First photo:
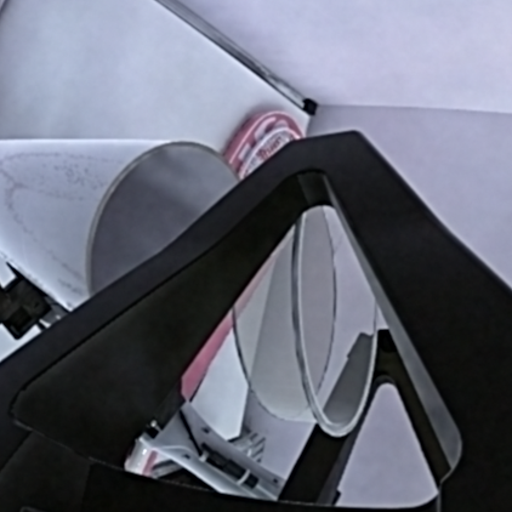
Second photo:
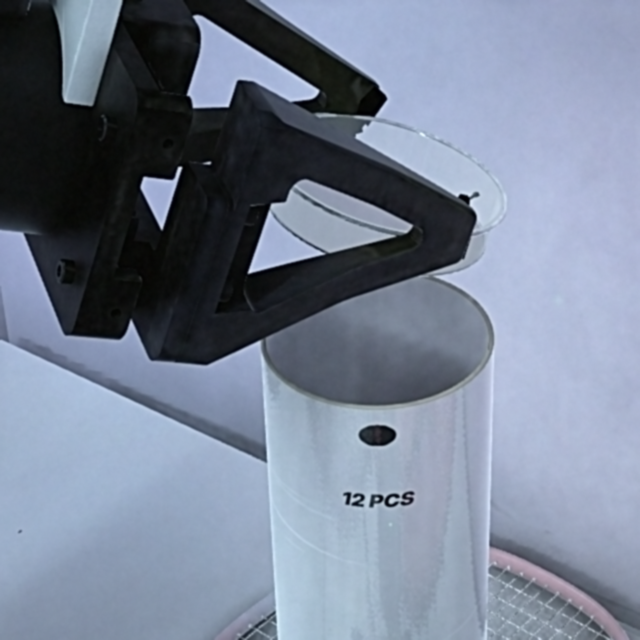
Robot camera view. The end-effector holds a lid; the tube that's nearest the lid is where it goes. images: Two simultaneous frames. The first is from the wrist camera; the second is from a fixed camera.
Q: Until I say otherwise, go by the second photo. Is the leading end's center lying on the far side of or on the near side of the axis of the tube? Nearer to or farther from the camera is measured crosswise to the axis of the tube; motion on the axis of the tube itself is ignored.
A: Near side
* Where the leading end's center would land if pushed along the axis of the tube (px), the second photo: (377, 337)
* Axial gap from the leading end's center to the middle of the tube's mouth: 40 mm
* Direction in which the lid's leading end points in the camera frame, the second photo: [-0.24, 0.83, 0.49]
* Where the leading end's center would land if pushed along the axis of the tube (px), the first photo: (184, 256)

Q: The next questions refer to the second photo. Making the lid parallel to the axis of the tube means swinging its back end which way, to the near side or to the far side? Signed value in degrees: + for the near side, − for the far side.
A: 5.7

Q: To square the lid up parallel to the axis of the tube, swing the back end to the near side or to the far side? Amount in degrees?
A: 5.7° to the near side
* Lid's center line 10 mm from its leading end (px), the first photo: (337, 288)
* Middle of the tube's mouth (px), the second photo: (377, 335)
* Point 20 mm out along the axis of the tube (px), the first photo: (232, 268)
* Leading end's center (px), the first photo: (296, 289)
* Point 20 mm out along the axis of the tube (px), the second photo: (375, 276)
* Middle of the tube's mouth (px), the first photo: (183, 253)
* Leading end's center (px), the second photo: (374, 215)
